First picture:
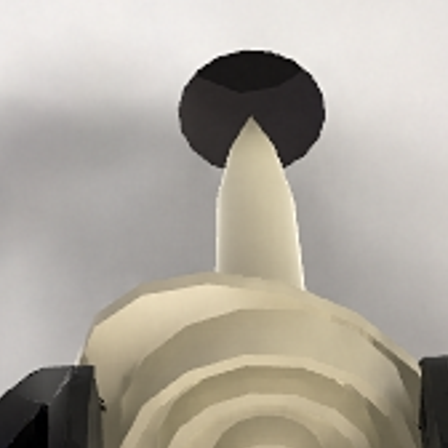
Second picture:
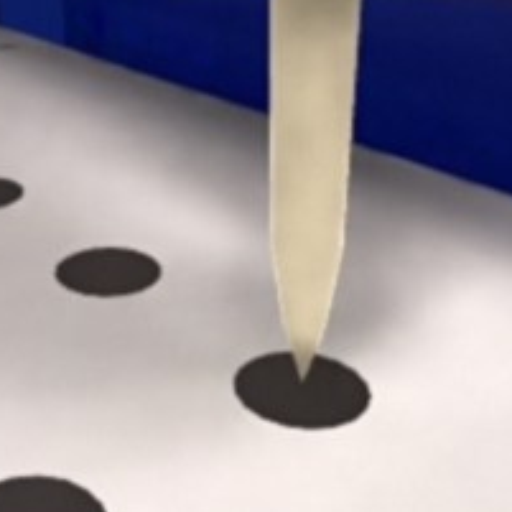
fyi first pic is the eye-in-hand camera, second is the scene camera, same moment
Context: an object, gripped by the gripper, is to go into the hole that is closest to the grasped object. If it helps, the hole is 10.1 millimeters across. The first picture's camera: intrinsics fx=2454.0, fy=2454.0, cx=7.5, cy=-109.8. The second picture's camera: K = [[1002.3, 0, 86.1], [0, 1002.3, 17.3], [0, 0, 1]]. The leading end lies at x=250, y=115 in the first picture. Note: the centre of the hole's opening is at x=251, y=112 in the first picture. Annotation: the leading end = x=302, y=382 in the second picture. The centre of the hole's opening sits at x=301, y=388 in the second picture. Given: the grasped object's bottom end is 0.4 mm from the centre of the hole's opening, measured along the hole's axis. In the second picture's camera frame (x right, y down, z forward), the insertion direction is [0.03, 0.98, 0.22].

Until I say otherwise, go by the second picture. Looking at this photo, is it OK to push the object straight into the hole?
Yes. It's lined up and straight, so guide it straight in.
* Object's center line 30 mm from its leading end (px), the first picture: x=264, y=386
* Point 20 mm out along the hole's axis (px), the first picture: x=261, y=283
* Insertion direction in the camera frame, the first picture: [0.06, -0.45, 0.89]
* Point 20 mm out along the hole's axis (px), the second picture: x=306, y=137
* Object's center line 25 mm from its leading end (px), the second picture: x=312, y=64
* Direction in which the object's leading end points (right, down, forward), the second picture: [0.02, 0.97, 0.22]
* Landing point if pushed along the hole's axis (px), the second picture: x=302, y=387
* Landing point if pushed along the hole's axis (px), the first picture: x=250, y=112
